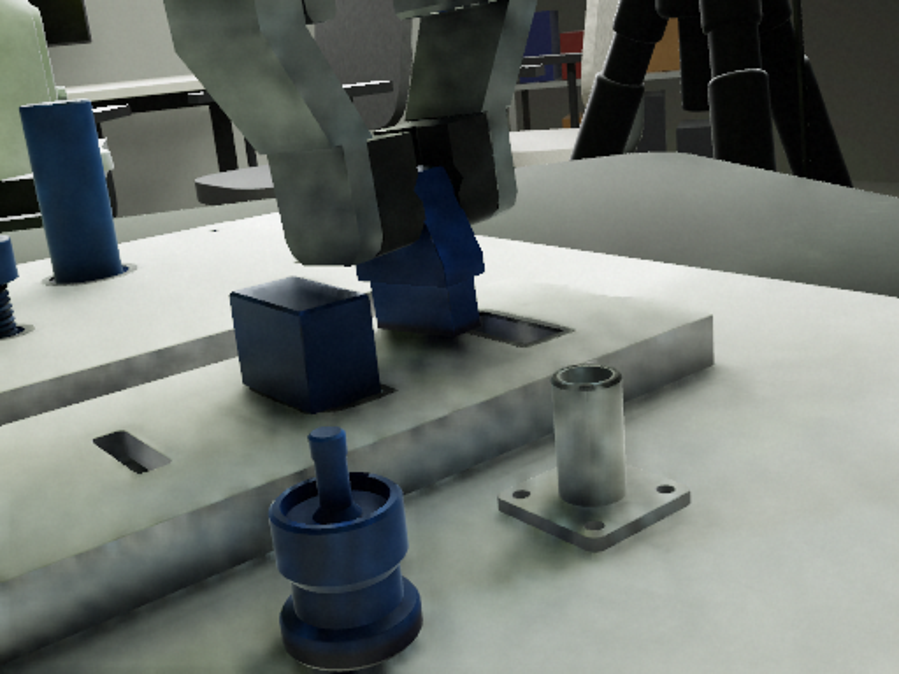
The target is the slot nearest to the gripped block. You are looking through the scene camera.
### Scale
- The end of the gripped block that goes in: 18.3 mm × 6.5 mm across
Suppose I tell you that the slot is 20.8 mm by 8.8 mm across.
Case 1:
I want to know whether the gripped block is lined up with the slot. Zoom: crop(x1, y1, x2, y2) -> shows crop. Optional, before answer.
crop(250, 170, 630, 550)
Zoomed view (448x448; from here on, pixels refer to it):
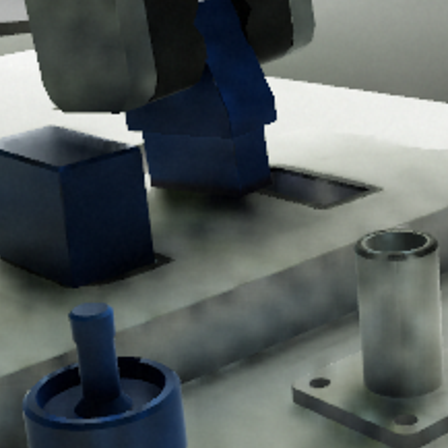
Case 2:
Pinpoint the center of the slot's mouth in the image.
(298, 184)
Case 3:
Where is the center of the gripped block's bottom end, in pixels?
(210, 185)
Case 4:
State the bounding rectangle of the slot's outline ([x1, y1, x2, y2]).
[229, 166, 371, 205]
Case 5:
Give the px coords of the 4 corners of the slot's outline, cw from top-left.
(229, 180), (274, 166), (371, 189), (324, 205)
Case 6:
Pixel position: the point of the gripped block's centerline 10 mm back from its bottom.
(199, 117)
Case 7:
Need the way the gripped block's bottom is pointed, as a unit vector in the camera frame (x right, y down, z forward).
[0.15, 0.95, 0.27]
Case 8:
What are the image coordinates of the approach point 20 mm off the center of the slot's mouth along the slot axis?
(286, 45)
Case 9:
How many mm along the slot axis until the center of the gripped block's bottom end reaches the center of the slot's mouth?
1 mm
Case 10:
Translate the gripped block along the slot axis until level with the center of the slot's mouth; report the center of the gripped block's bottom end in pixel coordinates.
(210, 192)
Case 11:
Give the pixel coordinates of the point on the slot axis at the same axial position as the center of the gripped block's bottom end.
(297, 178)
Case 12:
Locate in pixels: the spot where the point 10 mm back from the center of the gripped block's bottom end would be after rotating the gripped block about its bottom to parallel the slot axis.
(203, 117)
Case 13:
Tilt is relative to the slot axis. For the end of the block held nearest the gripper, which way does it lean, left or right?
left
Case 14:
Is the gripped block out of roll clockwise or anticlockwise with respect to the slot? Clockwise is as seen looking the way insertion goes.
anticlockwise
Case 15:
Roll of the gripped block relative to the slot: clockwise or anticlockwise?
anticlockwise
